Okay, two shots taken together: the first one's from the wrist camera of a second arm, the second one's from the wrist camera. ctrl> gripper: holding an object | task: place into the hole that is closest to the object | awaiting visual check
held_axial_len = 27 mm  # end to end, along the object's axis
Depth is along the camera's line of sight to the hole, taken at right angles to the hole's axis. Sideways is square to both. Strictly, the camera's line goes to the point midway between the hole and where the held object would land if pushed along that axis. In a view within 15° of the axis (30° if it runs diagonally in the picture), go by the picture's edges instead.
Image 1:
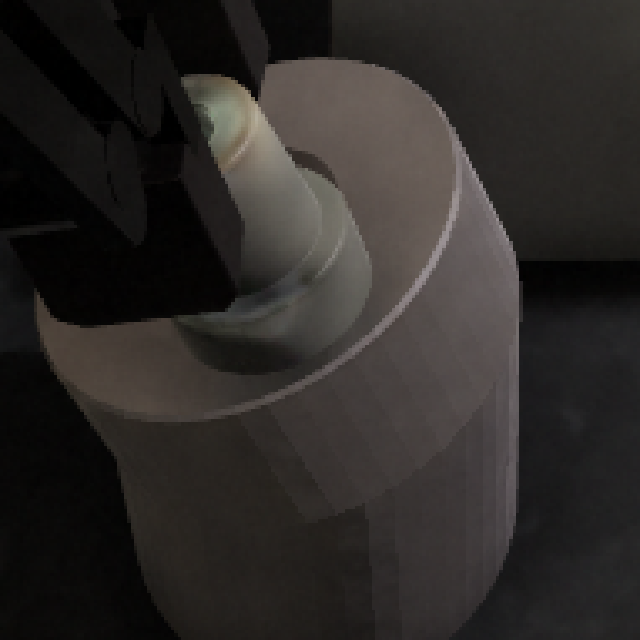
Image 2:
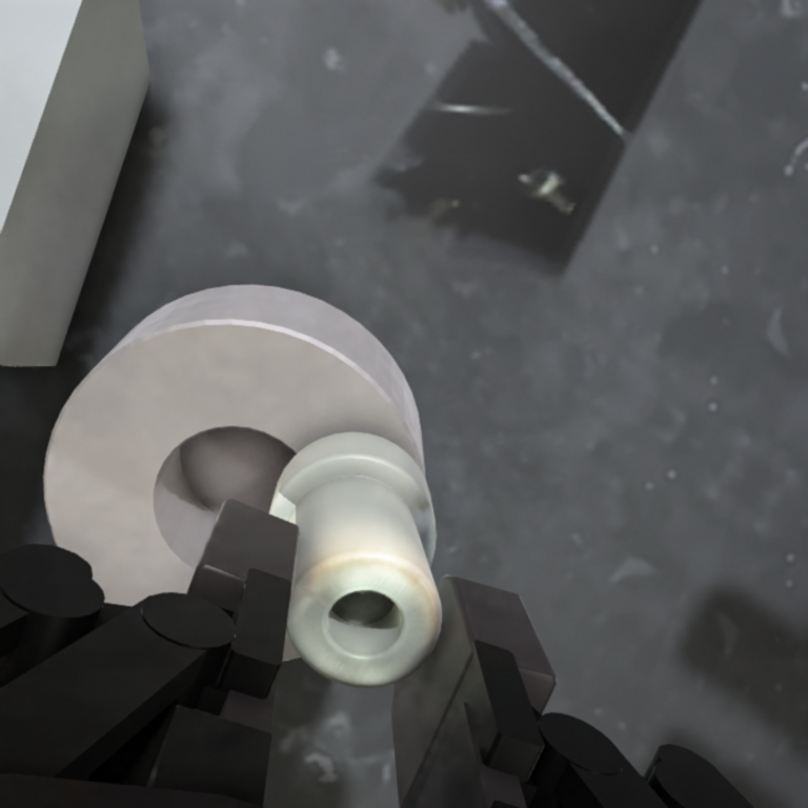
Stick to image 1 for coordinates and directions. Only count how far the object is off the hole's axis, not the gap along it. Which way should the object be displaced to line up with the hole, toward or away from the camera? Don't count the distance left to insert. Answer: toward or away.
away
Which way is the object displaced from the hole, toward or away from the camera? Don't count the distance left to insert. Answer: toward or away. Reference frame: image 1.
toward
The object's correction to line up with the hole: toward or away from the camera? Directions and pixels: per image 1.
Away
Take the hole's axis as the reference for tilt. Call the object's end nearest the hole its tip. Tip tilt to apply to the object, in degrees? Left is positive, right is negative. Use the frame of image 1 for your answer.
-6.0°
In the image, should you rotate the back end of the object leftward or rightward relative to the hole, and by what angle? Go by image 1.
Leftward, 6.0°
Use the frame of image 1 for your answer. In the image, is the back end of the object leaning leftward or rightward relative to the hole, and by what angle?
Rightward, 6.0°
